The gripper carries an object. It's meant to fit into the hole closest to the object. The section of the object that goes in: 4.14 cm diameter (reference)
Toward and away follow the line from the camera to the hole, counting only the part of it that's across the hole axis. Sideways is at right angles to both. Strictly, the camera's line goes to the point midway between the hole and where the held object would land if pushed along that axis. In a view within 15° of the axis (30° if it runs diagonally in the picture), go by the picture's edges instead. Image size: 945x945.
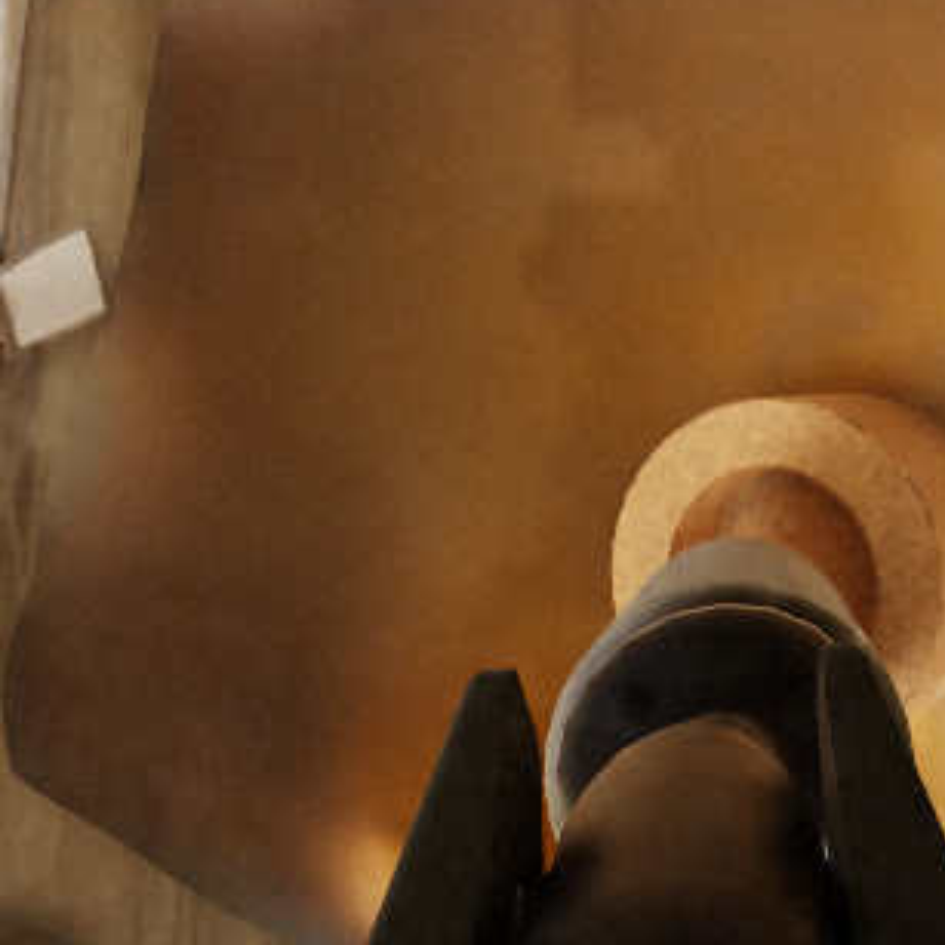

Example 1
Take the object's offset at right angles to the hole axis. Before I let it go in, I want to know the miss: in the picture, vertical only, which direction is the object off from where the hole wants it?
Down
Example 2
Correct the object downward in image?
No
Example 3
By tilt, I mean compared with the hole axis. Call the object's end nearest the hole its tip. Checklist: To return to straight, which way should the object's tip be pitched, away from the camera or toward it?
The tip should be pitched 26° toward the camera.
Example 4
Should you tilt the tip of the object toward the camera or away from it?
toward
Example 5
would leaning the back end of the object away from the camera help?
yes
